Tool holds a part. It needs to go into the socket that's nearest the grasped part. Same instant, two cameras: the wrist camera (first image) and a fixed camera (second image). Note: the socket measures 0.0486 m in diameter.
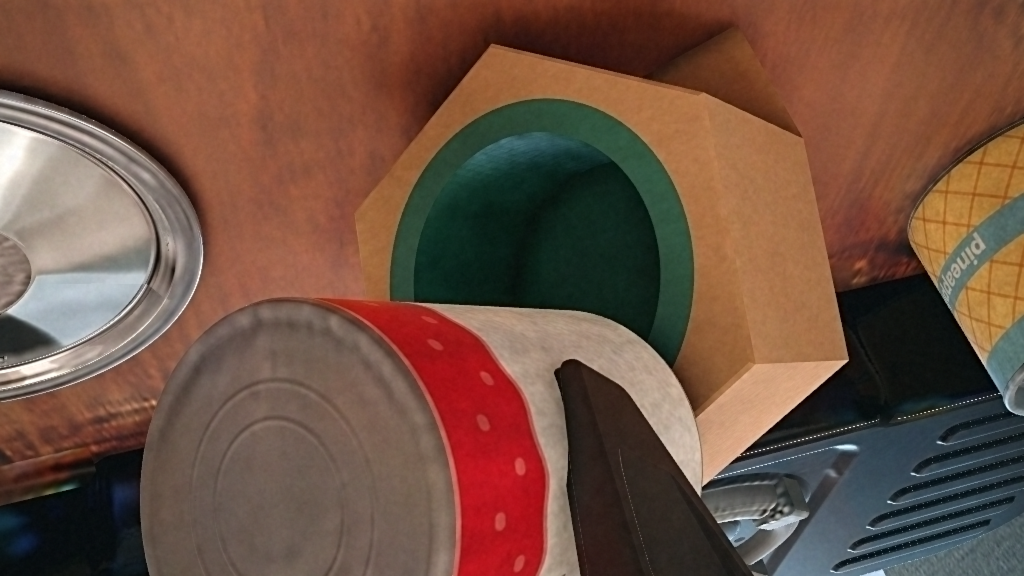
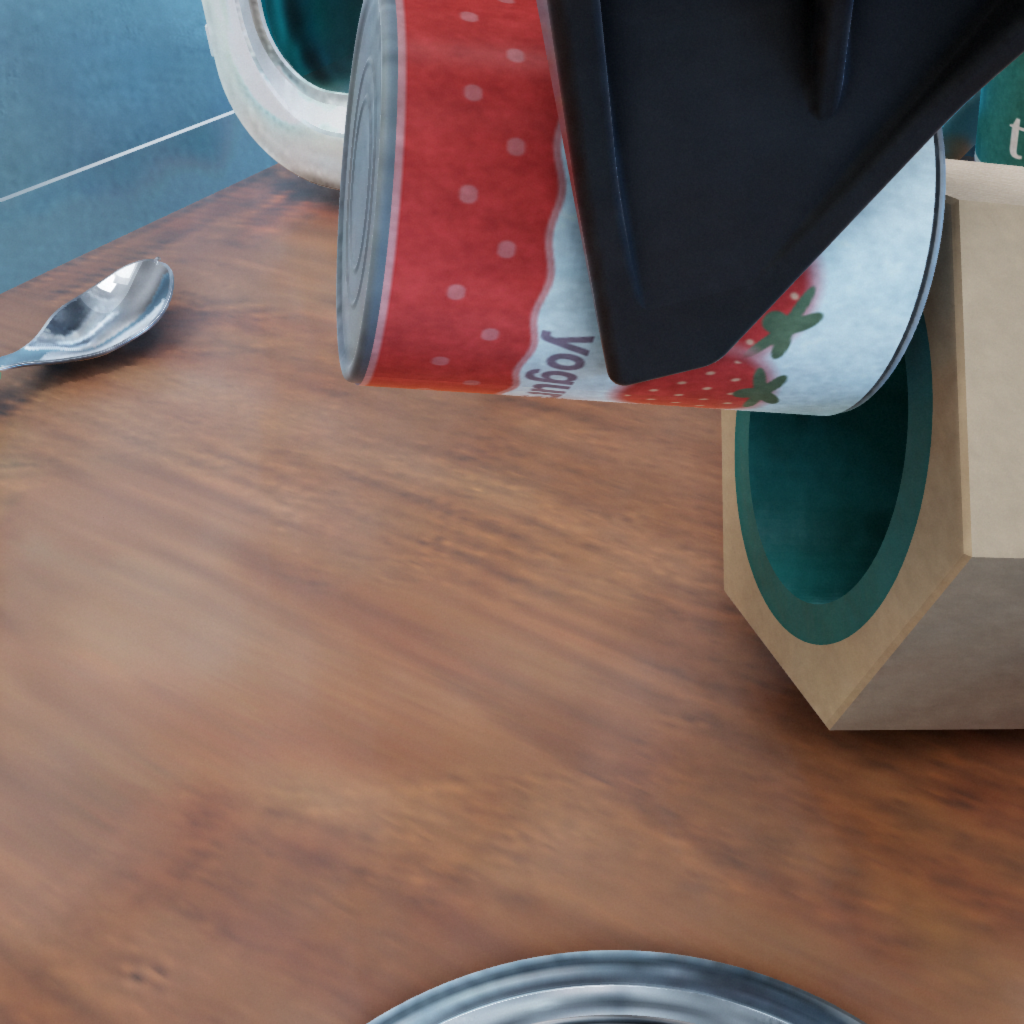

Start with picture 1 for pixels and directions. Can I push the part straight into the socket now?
No. Move the part 28.6 mm up in the image and 10.6 mm farther from the camera. Then push it straight in.
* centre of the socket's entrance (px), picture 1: (527, 278)
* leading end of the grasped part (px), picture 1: (568, 458)
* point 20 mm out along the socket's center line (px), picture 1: (454, 272)
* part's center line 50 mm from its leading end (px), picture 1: (346, 498)
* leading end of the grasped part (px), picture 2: (850, 234)
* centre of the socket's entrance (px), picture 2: (818, 430)
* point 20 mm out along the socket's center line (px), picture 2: (683, 423)
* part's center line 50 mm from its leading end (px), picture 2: (453, 194)
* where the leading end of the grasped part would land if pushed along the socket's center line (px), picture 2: (896, 238)
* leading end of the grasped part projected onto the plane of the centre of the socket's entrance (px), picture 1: (589, 454)
